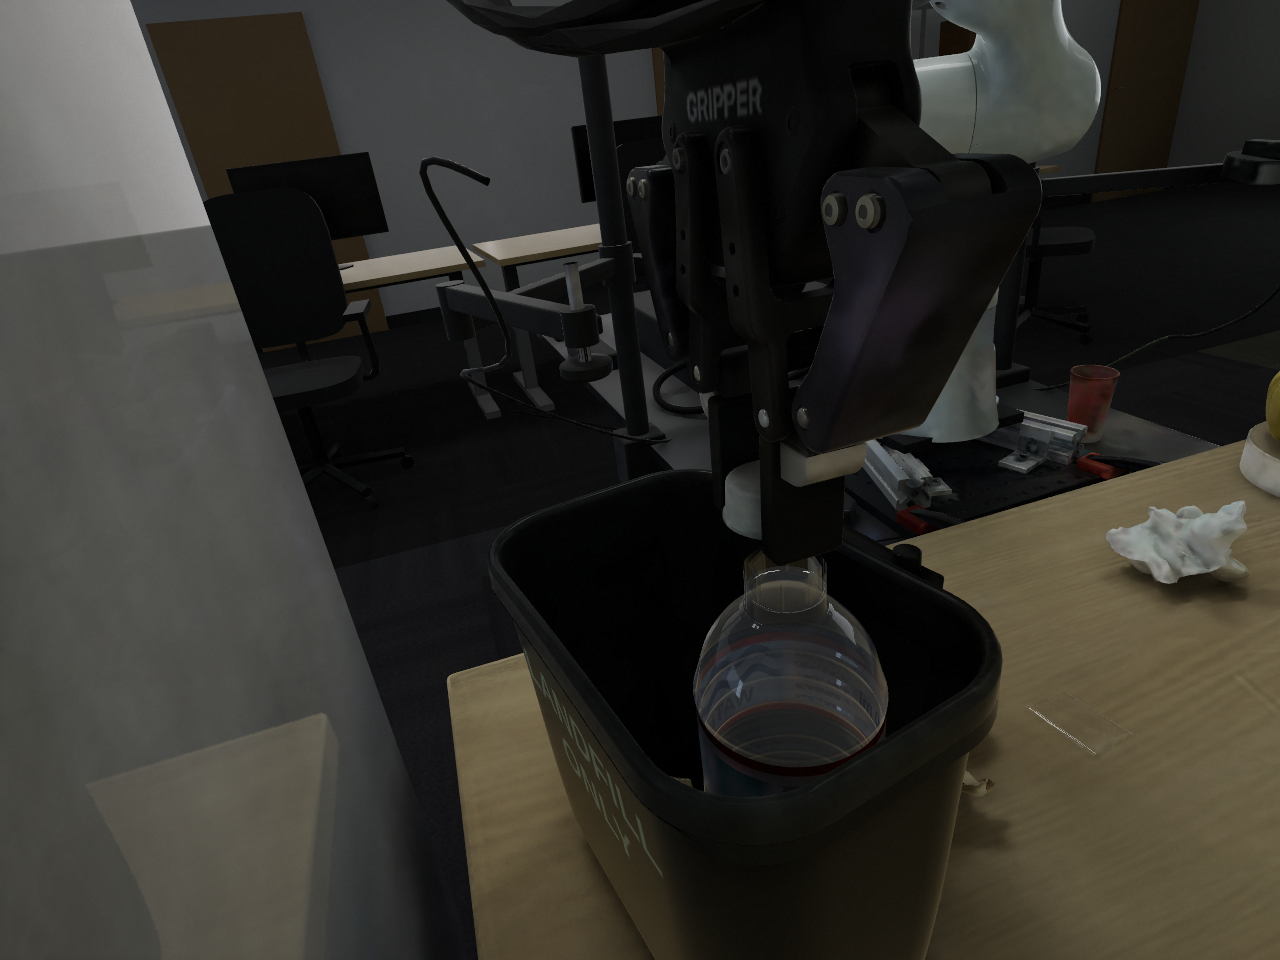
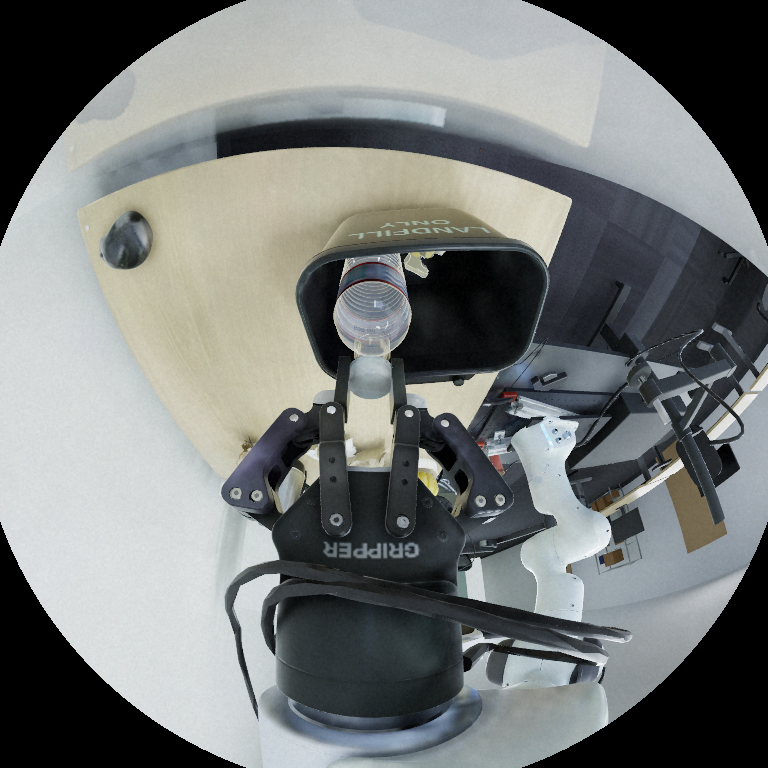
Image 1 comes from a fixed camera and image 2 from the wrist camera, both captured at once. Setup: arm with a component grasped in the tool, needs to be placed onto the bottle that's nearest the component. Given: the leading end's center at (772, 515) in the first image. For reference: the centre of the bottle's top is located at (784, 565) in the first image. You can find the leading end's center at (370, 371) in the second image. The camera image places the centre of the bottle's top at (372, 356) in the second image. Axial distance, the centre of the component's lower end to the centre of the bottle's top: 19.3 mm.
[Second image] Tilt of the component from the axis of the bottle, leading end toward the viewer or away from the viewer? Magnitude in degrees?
toward, 1 degree

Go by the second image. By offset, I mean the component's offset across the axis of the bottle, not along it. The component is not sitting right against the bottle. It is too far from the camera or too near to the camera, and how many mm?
Too near to the camera, by 4 mm.
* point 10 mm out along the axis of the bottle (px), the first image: (783, 537)
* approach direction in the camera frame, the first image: [0.11, 0.89, 0.44]
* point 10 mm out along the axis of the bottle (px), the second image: (372, 366)
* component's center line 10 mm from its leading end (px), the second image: (370, 383)
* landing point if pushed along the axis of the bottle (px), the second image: (370, 351)
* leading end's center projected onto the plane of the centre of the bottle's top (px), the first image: (774, 570)

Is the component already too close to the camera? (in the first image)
Yes

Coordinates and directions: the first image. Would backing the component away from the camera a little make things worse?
No
